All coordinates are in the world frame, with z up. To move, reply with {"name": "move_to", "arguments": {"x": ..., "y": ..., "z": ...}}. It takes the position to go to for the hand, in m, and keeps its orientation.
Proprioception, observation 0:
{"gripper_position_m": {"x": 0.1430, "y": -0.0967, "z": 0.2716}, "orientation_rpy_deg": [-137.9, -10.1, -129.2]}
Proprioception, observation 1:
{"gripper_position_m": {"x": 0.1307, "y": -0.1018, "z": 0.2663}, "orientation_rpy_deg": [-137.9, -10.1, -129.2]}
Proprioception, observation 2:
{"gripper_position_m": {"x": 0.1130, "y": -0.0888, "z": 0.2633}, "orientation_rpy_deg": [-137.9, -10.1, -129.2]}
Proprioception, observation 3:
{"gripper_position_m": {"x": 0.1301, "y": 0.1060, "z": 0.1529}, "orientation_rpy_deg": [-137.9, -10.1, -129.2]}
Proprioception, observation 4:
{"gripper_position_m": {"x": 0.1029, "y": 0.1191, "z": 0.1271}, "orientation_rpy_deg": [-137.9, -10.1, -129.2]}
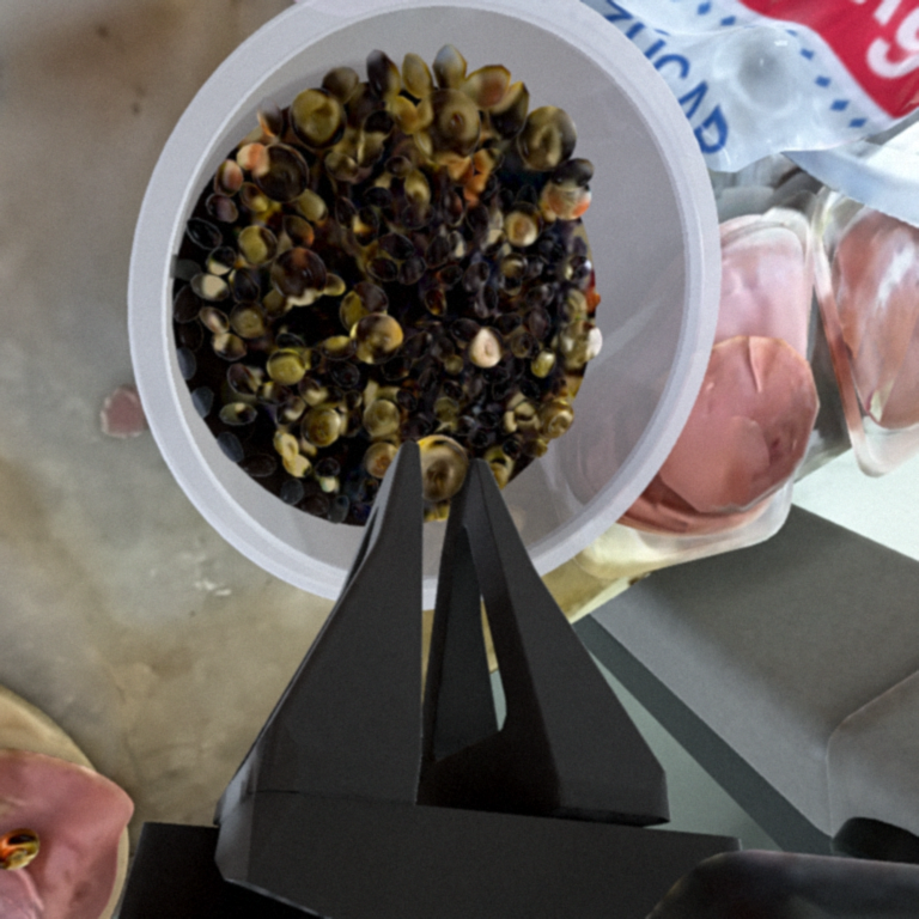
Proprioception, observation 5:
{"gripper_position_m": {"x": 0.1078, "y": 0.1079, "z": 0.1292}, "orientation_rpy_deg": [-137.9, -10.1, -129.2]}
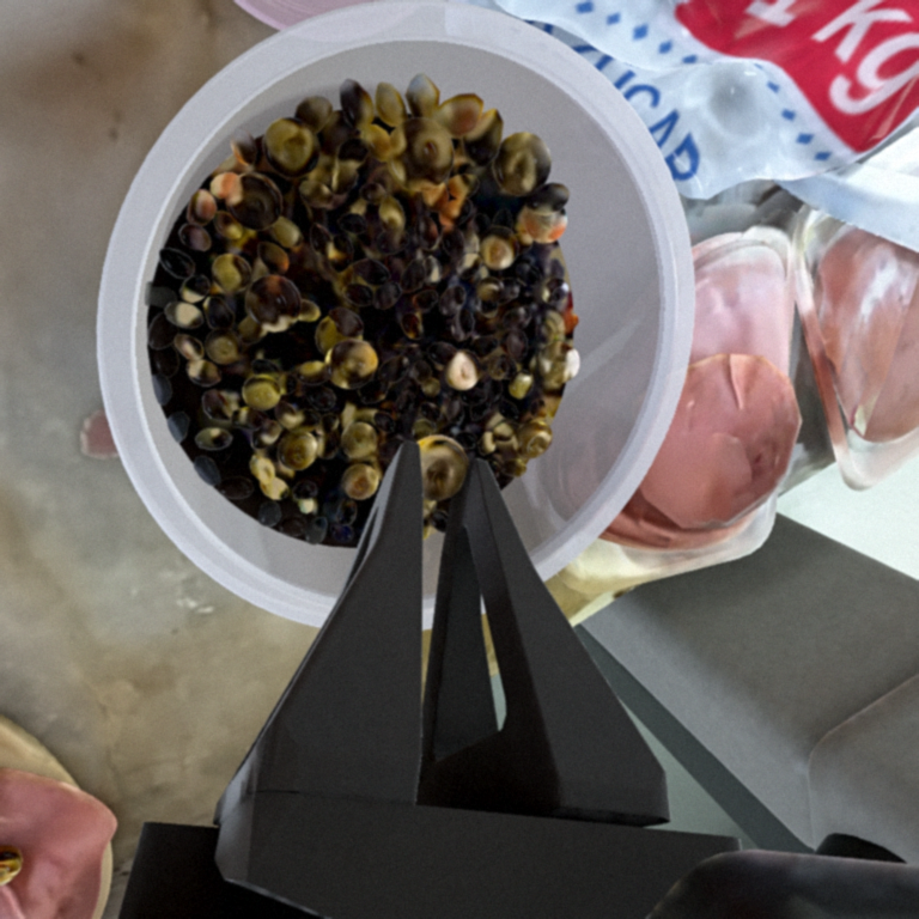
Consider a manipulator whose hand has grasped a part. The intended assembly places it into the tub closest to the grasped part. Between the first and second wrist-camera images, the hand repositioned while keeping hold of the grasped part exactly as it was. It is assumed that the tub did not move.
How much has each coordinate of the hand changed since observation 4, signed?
{"x": 0.0049, "y": -0.0112, "z": 0.0021}
